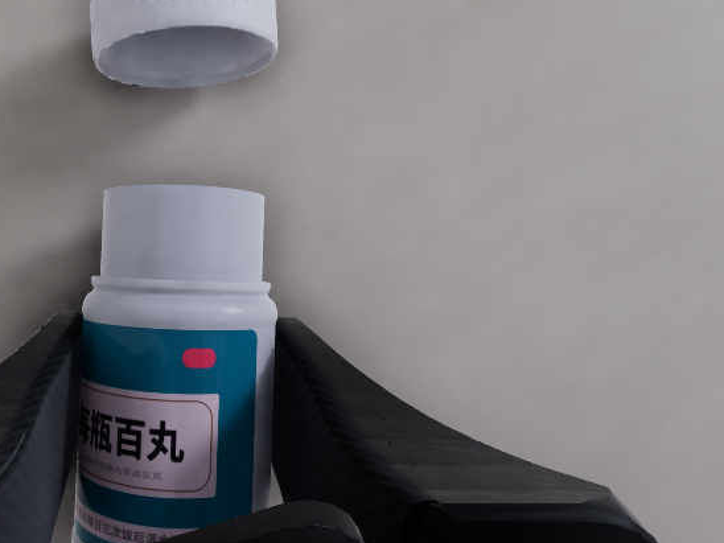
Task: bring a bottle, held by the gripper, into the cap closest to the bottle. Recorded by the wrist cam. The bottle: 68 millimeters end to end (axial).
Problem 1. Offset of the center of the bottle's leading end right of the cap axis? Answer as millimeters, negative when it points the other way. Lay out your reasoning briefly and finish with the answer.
Leading end at [184, 195], cap at [185, 61]
Gap along the axis ≈ 26.0 mm
Pushed straight in, it lands at [176, 61]
Its miss has a component of 8.9 px left
Scale that way ≈ 5.18 px/mm
Offset = 8.9 / 5.18 = 1.7 mm
Final answer: -1.7

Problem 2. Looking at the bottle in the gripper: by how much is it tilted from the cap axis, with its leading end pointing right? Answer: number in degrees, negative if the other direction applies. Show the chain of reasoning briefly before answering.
Leading end at [184, 195]
50 mm back along its center line: [174, 461]
If it were straight, that would be at [199, 461]
The difference has a component of 25.1 px left
At about 5.34 px/mm, that's 25.1 / 5.34 = 4.7 mm
Its back end leans asin(4.7 / 50) = 5° that way, so its leading end points right
Final answer: +5

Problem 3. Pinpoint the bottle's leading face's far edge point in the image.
[185, 203]

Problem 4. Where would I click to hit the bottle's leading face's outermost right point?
[263, 198]

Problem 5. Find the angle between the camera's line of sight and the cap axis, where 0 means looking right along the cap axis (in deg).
71°
